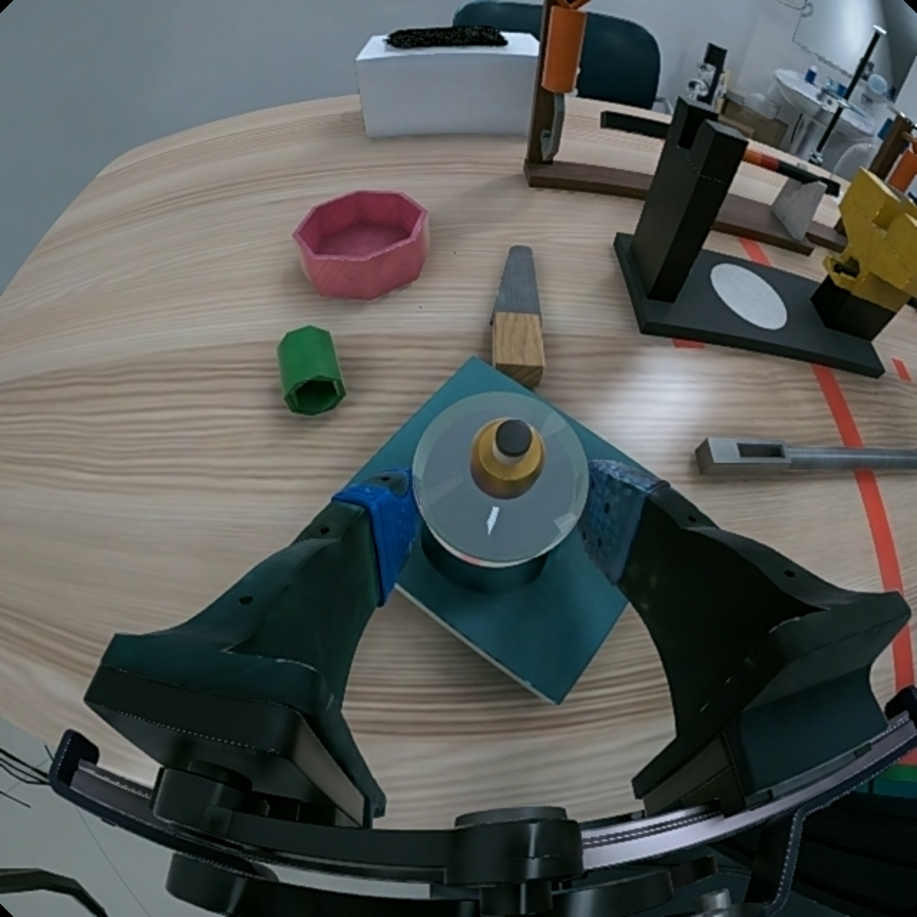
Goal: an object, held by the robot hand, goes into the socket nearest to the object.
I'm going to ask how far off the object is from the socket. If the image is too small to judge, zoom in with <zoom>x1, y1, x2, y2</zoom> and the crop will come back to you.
<zoom>310, 310, 630, 630</zoom>
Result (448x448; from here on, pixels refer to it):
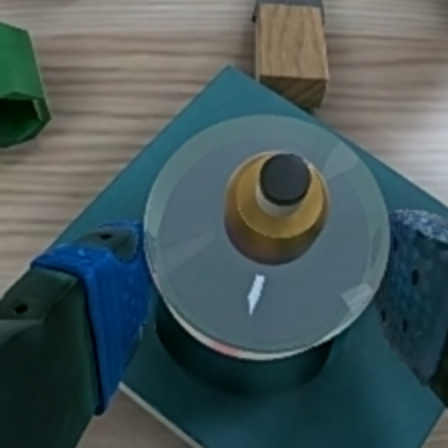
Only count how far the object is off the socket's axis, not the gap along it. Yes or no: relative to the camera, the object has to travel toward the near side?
Yes
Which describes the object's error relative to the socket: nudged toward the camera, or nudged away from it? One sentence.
It's nudged away from the camera.
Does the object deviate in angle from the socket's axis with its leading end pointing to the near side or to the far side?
far side
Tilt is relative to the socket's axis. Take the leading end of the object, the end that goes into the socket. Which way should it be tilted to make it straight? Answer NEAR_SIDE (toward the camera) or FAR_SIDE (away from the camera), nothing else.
NEAR_SIDE
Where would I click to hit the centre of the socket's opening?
[252, 293]
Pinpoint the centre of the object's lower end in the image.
[260, 253]
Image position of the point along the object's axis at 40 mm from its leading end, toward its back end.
[279, 194]
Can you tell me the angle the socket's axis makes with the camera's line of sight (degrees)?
19°
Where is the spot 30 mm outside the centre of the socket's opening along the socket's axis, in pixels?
[266, 238]
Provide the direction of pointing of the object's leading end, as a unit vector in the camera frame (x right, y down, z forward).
[0.01, 0.29, 0.96]
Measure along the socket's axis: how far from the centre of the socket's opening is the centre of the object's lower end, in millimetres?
9.6 mm
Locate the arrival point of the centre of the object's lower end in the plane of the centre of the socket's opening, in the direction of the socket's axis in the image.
[256, 269]
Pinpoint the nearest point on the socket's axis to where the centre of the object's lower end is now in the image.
[256, 278]
